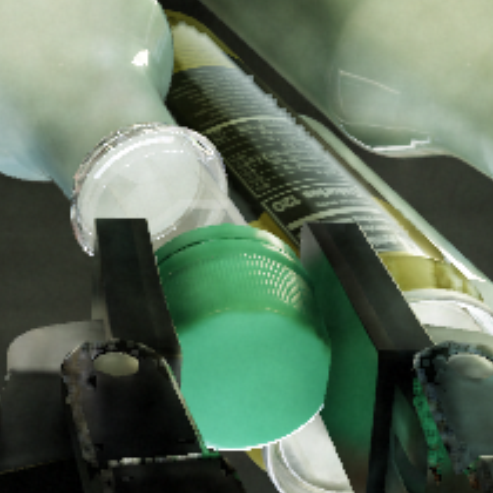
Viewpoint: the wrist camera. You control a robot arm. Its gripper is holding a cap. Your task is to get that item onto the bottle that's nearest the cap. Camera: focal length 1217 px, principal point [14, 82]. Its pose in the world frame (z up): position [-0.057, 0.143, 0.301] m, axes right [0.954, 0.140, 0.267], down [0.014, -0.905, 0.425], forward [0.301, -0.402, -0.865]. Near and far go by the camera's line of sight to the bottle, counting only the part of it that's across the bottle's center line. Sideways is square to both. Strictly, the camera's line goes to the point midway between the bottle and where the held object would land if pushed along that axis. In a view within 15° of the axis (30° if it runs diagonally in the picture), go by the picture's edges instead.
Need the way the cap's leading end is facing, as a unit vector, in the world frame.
[0.26, 0.06, -0.96]
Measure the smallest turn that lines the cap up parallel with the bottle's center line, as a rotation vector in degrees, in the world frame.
[-3, 15, 0]
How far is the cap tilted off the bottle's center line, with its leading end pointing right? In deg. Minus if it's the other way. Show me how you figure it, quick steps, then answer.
Leading end at [219, 295]
10 mm back along its center line: [230, 341]
If it were straight, that would be at [249, 338]
The difference has a component of 17.3 px left
At about 7.38 px/mm, that's 17.3 / 7.38 = 2.3 mm
Its rear end leans asin(2.3 / 10) = 13° that way, so its leading end points right
Final answer: 13
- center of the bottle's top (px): [190, 256]
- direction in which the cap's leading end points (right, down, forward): [0.00, -0.46, 0.89]
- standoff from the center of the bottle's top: 10.5 mm
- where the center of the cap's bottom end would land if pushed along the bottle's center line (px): [190, 255]
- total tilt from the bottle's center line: 15°
